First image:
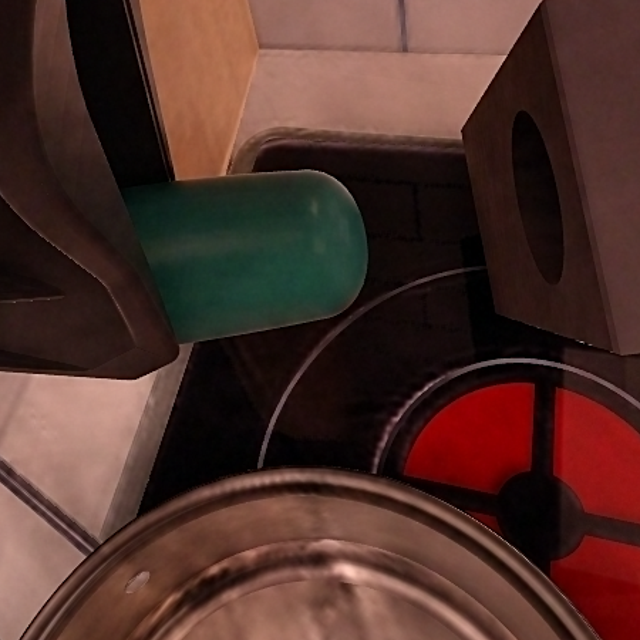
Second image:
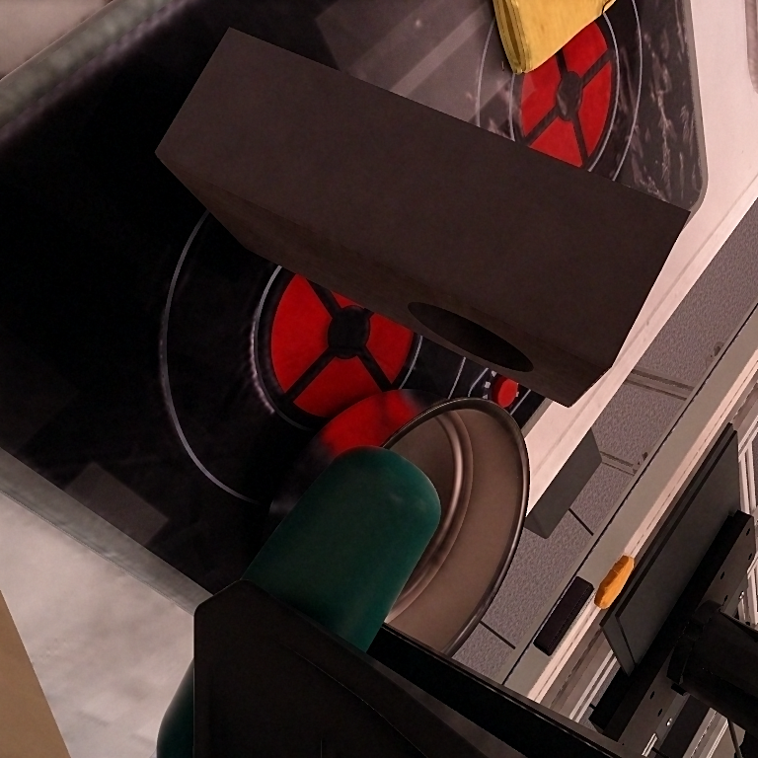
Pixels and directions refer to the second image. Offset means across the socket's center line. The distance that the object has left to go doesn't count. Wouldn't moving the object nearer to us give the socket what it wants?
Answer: Yes
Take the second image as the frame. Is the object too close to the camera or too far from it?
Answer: Too far
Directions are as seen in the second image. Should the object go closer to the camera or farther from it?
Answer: Closer
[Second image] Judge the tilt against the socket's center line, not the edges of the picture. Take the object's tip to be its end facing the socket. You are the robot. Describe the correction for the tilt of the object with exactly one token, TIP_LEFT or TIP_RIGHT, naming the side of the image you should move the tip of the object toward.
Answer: TIP_LEFT
